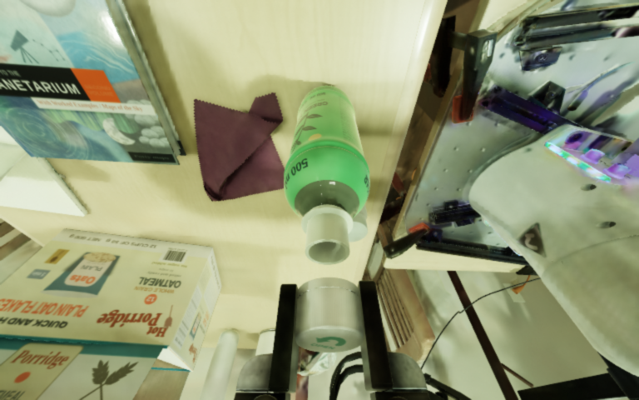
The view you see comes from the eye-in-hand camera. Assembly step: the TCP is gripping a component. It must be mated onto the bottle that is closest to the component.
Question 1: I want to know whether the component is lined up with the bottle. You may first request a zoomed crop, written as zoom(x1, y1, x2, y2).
zoom(230, 200, 390, 360)
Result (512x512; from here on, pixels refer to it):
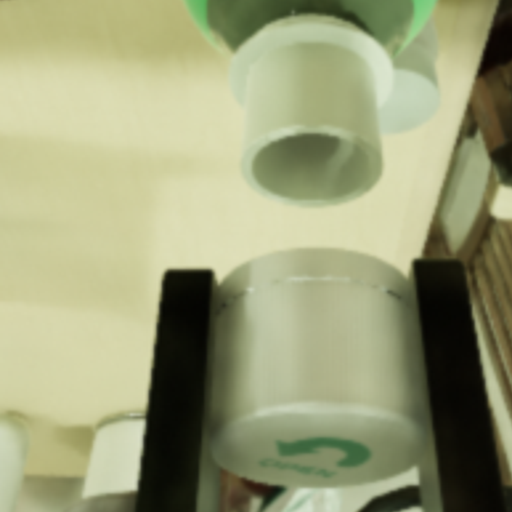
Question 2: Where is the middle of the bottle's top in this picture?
(311, 170)
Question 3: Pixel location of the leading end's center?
(314, 300)
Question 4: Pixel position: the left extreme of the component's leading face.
(215, 301)
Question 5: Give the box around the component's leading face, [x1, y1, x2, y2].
[215, 246, 414, 345]
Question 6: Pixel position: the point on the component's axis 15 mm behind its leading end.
(317, 406)
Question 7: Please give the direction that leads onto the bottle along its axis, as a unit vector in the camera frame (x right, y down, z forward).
[0.02, -0.68, 0.73]
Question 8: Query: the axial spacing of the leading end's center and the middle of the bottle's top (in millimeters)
21.7
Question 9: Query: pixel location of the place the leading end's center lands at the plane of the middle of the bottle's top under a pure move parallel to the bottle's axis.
(313, 178)
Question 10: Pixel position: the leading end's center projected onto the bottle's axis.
(312, 293)
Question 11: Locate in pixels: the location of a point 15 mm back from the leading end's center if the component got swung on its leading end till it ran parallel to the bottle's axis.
(315, 409)
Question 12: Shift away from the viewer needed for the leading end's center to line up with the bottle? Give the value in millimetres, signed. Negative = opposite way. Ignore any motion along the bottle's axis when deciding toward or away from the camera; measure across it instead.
-2.4
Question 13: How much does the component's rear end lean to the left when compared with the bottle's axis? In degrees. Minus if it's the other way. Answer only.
-1.0
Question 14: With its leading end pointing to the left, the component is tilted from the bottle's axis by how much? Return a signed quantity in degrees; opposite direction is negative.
1.0
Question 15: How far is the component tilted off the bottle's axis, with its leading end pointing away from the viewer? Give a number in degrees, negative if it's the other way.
3.4
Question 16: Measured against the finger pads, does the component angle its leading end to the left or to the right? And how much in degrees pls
0.1° left
